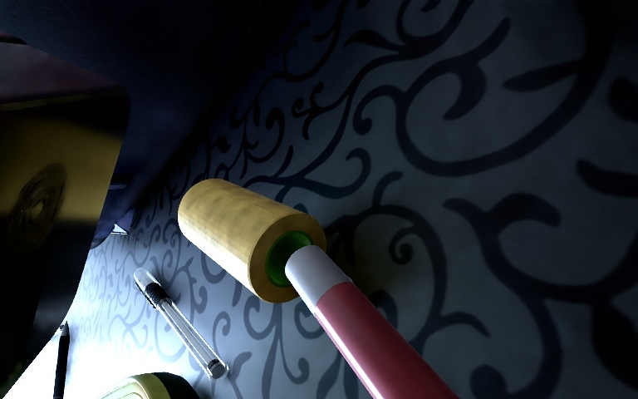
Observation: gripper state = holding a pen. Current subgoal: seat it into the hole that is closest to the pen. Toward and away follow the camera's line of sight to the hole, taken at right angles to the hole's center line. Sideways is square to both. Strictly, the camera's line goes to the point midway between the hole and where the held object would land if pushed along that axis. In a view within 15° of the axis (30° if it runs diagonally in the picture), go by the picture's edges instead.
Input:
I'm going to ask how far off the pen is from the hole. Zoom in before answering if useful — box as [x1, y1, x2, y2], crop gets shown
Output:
[200, 129, 470, 399]
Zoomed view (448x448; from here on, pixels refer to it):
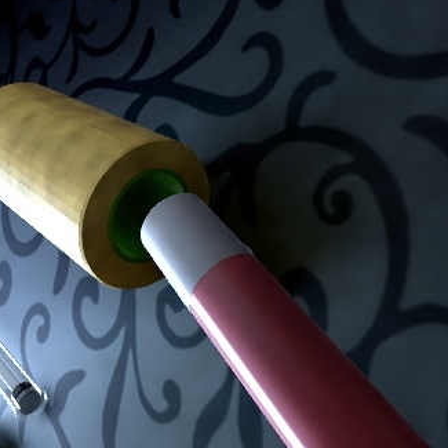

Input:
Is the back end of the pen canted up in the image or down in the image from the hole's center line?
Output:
Down

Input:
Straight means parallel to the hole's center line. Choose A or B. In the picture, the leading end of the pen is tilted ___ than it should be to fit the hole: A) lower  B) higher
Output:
B

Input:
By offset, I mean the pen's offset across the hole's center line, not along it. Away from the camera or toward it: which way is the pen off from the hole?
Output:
toward

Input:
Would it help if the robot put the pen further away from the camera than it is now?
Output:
Yes

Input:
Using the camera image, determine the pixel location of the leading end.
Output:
[170, 219]

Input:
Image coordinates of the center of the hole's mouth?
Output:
[150, 215]

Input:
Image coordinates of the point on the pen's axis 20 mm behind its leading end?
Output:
[243, 308]

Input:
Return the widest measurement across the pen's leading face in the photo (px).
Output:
73

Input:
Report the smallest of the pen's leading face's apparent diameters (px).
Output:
48

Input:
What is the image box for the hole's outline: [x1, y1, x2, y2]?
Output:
[112, 173, 185, 258]

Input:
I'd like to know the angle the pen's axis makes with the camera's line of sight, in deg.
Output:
48.2

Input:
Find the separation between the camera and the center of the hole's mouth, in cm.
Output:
10.4 cm

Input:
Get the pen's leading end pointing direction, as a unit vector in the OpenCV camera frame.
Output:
[-0.51, -0.45, 0.73]

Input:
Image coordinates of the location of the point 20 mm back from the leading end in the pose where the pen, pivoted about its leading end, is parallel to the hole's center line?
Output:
[263, 273]

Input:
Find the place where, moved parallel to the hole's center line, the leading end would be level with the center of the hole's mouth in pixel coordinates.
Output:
[133, 198]
